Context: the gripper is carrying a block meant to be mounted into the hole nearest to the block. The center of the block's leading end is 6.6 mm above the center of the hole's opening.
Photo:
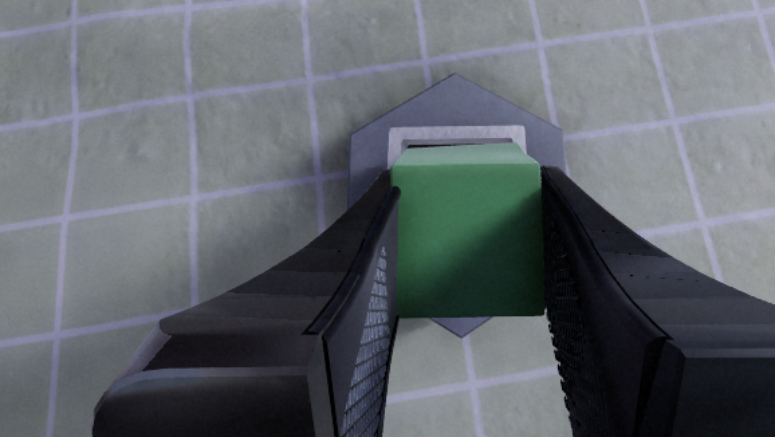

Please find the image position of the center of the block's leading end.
[464, 201]

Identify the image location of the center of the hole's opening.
[458, 195]

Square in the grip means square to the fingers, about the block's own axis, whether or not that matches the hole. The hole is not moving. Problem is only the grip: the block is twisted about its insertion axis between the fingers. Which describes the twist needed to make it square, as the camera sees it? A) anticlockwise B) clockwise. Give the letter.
B

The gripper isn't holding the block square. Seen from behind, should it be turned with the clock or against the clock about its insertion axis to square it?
It should be turned with the clock.

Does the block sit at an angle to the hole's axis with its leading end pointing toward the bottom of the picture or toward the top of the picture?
Up

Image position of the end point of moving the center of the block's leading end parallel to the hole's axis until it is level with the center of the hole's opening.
[463, 200]

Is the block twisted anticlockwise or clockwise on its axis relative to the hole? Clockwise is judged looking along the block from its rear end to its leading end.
Anticlockwise

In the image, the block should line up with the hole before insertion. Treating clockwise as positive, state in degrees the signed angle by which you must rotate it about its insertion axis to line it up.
+2°

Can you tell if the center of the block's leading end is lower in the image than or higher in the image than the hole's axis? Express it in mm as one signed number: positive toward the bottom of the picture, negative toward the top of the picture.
1.4

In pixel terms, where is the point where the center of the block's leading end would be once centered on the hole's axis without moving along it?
[458, 196]

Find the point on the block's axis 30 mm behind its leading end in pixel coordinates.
[467, 233]
